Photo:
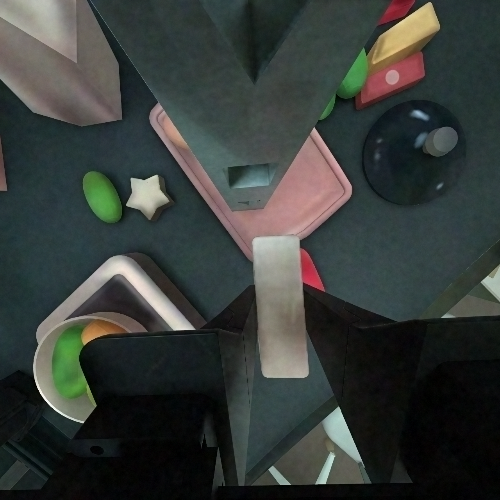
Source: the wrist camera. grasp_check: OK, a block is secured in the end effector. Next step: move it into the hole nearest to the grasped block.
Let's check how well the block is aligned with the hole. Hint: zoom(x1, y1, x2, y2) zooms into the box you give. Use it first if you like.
zoom(130, 100, 420, 390)
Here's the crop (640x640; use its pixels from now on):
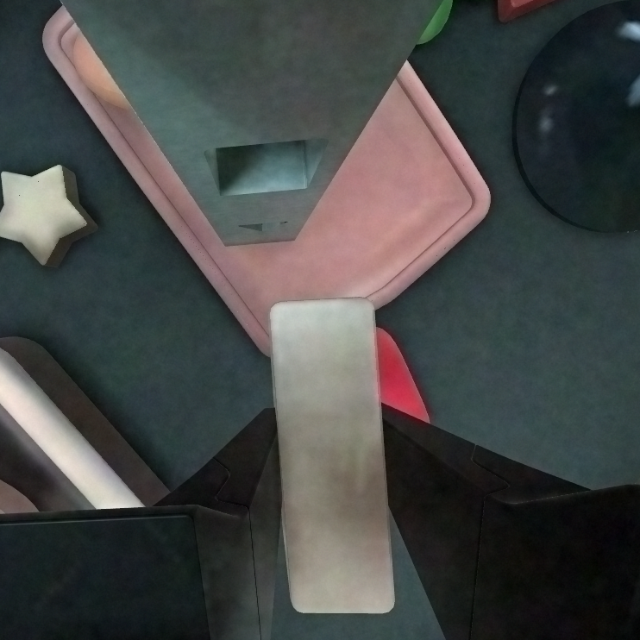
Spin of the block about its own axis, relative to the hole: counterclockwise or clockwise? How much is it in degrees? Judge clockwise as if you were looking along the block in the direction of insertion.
1 degree counterclockwise
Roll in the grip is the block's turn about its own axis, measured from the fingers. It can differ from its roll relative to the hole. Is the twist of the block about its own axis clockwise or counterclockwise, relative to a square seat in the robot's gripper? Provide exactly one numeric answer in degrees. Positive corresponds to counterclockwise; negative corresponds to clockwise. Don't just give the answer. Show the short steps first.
Across its leading end, its midline runs from (269,304) to (354,298)
Square in the fingers, that would run from (269,304) to (355,298)
So it's rolled about 2° clockwise
So: -2
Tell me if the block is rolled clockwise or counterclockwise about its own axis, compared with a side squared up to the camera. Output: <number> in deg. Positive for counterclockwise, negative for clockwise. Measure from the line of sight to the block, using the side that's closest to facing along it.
-7
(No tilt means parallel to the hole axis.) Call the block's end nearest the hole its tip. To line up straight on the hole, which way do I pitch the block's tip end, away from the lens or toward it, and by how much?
Toward the lens, 3°
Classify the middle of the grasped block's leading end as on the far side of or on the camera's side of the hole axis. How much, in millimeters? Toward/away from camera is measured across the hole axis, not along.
7.3 mm to the far side
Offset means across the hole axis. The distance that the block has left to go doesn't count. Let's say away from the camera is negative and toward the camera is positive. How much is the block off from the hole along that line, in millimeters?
-7.3 mm
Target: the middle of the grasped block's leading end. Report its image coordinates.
(312,301)
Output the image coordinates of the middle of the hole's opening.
(265,172)
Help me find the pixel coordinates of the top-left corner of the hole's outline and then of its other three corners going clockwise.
(201,148), (330,137), (307,188), (220,196)
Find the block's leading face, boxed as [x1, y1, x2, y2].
[268, 294, 372, 306]
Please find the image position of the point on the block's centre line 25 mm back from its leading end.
(317,396)
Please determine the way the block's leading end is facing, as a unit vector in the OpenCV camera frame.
[-0.07, -1.00, -0.03]
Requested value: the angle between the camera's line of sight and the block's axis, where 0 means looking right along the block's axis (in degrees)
88
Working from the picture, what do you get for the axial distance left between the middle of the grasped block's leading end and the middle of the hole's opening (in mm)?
31.4
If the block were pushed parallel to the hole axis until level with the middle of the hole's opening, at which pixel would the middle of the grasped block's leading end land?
(302,177)
